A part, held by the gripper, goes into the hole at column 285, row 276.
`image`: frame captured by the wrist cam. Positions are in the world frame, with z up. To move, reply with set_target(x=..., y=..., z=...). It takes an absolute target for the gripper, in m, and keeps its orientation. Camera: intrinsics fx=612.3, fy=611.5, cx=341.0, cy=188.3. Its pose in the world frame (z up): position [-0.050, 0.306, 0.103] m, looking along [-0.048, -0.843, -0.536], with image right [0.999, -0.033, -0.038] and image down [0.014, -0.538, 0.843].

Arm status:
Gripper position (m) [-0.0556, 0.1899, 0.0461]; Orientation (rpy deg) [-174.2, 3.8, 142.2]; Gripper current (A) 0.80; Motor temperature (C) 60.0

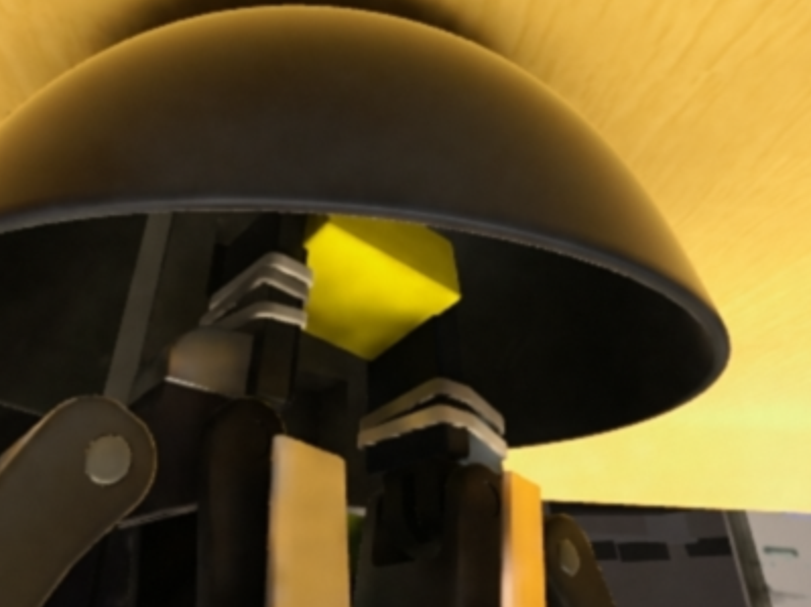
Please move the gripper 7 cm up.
set_target(x=-0.0556, y=0.1899, z=0.1161)
